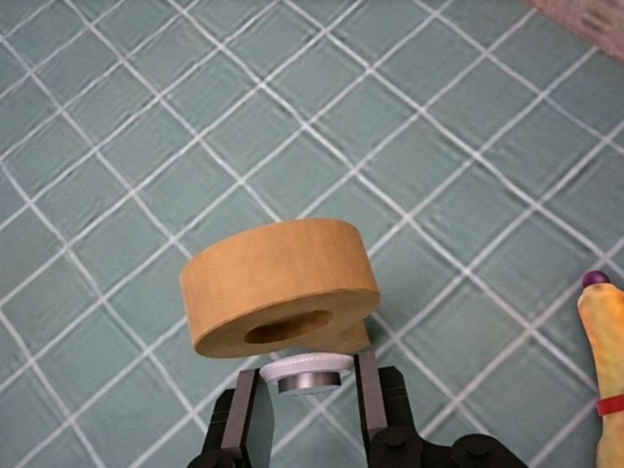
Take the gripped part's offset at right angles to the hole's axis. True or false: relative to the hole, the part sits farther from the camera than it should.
False

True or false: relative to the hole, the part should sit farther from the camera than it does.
True

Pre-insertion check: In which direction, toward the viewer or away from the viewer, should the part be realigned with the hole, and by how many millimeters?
Away from the viewer, 11 mm

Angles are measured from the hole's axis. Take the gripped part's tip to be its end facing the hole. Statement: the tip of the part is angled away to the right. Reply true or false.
true

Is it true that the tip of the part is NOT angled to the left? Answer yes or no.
yes

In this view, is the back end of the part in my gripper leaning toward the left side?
Yes

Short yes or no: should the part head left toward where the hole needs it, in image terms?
Yes

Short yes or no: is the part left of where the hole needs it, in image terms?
No

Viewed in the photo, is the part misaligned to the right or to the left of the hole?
Right
